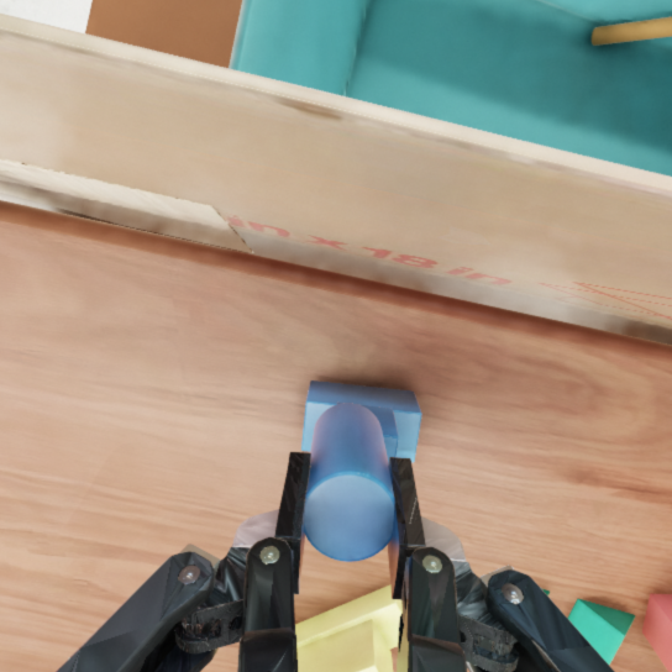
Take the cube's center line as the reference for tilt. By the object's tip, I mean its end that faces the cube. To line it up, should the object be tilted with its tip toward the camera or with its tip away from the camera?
Tilt it 5° with its tip toward the camera.

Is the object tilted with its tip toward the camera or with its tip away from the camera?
It's tilted 5° with its tip away from the camera.

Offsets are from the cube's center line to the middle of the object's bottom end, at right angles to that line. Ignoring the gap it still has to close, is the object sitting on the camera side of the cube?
Yes

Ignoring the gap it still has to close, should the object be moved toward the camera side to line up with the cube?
No

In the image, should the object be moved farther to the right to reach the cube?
Yes

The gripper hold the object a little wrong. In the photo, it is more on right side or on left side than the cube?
Left side

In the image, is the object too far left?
Yes
